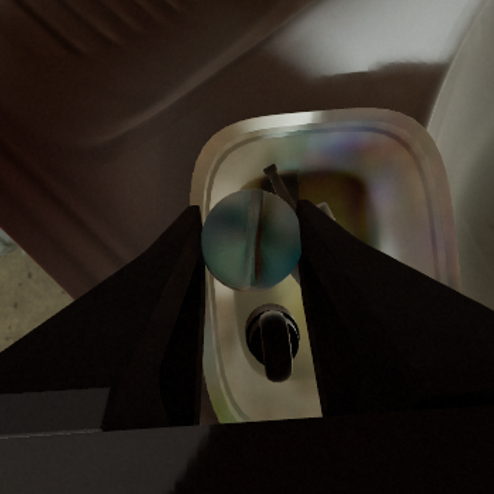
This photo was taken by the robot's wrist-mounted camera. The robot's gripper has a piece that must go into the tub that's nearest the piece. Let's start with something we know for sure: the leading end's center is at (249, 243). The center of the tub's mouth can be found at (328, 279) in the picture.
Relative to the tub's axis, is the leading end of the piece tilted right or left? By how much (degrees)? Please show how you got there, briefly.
Leading end at (249, 243)
10 mm back along its center line: (252, 239)
If it were straight, that would be at (249, 242)
The difference has a component of 2.9 px right
At about 3.91 px/mm, that's 2.9 / 3.91 = 0.7 mm
Its back end leans asin(0.7 / 10) = 4° that way, so its leading end points left
So: 4 degrees left

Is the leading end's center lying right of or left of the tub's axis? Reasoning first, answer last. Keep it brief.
Leading end at (249, 243), tub at (328, 279)
Gap along the axis ≈ 28.0 mm
Pushed straight in, it lands at (249, 246)
Its miss has a component of 79.0 px left
Scale that way ≈ 2.94 px/mm
Offset = 79.0 / 2.94 = 26.9 mm
So: Left

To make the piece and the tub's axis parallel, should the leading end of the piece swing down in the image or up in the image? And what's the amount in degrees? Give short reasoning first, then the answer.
Leading end at (249, 243)
10 mm back along its center line: (252, 239)
If it were straight, that would be at (249, 242)
The difference has a component of 2.8 px up in the image
At about 3.91 px/mm, that's 2.8 / 3.91 = 0.7 mm
Its back end leans asin(0.7 / 10) = 4° that way, so its leading end points down in the image
So: 4 degrees up

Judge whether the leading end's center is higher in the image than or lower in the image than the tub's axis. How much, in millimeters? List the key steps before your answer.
Leading end at (249, 243), tub at (328, 279)
Gap along the axis ≈ 28.0 mm
Pushed straight in, it lands at (249, 246)
Its miss has a component of 33.1 px up in the image
Scale that way ≈ 2.95 px/mm
Offset = 33.1 / 2.95 = 11.2 mm
So: 11.2 mm higher

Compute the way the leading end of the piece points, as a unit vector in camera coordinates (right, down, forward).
[-0.10, 0.10, 0.99]
